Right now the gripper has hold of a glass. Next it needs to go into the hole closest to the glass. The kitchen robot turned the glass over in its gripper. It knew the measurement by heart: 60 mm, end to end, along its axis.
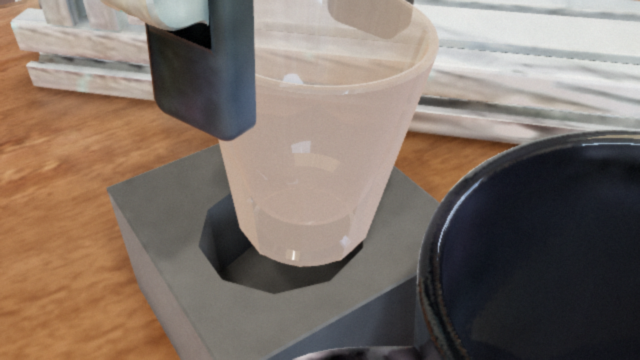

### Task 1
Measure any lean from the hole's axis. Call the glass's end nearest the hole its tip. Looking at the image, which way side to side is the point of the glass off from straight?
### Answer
Left
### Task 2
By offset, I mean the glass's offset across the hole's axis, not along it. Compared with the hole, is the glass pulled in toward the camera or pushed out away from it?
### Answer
Pulled in
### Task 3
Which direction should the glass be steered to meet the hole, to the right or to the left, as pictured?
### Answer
It should be steered to the left.
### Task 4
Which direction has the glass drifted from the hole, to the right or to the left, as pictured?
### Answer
It has drifted to the right.
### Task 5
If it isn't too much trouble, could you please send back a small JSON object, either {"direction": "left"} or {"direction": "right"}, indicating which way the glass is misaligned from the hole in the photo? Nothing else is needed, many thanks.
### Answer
{"direction": "right"}
